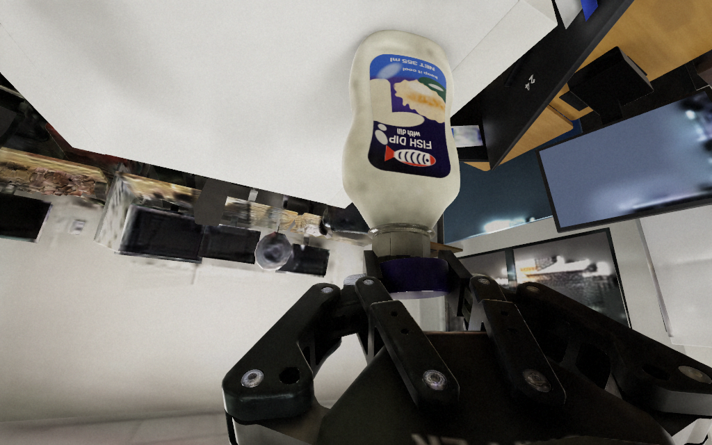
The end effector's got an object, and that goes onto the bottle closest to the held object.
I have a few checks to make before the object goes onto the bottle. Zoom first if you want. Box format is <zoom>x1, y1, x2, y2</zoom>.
<zoom>370, 200, 510, 340</zoom>
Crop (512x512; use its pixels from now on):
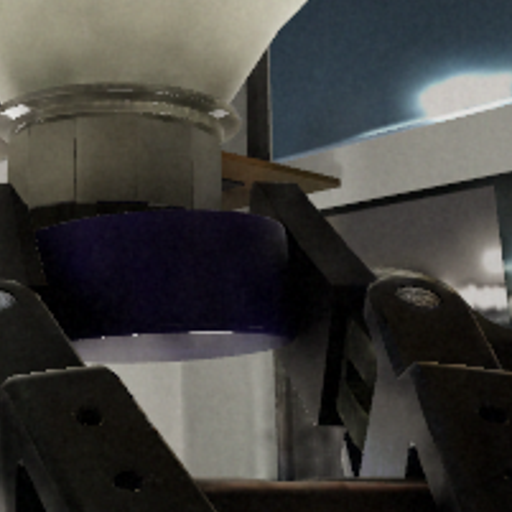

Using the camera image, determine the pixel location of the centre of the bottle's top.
(113, 224)

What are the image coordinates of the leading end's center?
(147, 238)

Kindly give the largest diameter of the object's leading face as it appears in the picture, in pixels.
268

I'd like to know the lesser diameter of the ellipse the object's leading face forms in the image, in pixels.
56

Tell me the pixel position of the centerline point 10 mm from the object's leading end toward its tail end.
(153, 303)

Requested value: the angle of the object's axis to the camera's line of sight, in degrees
78

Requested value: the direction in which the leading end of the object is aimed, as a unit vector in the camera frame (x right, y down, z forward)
[-0.01, -0.93, 0.36]

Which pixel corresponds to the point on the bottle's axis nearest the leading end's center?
(113, 244)

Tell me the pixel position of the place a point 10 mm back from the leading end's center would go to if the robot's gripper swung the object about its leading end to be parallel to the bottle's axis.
(147, 303)

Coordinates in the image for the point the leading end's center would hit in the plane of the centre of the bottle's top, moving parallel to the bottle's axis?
(147, 218)

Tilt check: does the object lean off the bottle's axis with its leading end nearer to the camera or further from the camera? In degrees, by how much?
1 deg further

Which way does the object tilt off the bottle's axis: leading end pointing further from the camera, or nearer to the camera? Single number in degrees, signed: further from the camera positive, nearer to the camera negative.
1

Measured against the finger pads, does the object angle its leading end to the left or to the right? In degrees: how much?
0 deg

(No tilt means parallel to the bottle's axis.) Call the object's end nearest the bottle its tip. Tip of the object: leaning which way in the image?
Left

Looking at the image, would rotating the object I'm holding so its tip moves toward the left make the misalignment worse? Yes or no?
Yes

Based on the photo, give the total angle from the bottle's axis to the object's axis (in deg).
5
